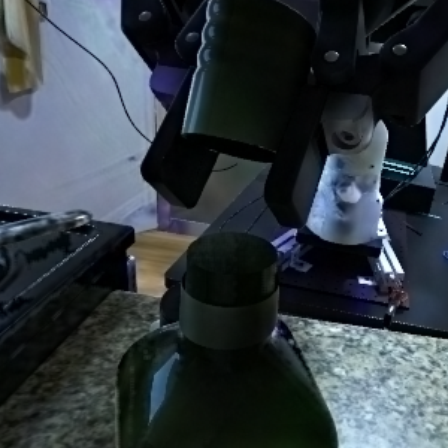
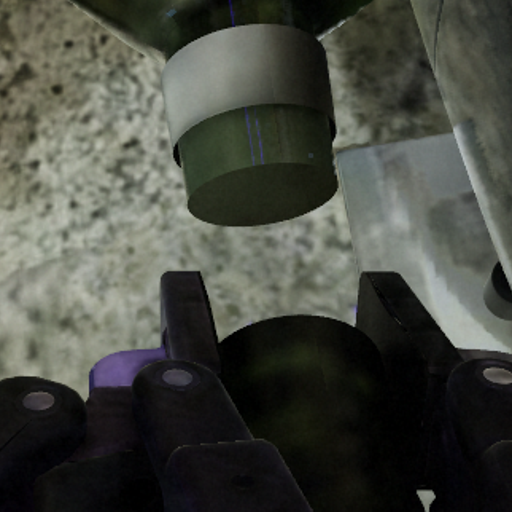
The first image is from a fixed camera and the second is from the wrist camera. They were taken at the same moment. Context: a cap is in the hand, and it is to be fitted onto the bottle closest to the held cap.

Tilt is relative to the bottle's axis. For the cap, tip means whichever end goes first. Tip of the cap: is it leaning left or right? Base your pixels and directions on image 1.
Left.

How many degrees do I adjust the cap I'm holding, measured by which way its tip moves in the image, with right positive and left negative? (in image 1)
7°

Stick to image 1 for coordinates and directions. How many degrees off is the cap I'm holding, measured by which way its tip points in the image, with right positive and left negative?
-7°

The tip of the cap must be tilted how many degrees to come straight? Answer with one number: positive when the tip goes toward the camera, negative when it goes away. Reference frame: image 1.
-26°
